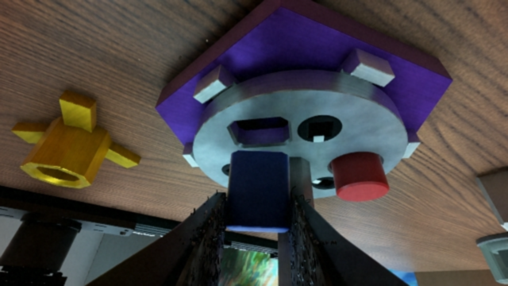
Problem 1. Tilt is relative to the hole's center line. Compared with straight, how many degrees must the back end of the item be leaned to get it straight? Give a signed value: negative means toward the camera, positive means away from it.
-9°

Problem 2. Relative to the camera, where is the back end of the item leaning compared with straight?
Away from the camera

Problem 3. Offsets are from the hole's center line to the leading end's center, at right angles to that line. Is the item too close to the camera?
No.

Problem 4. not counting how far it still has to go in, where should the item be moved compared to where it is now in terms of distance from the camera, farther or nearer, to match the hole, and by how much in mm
nearer, 5.5 mm

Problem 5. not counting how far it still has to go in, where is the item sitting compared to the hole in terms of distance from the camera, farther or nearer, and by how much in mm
farther, 5.5 mm

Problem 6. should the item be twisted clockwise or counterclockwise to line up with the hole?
counterclockwise

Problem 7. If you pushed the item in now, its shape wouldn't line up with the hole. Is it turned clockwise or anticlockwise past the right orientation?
It's turned clockwise past it.
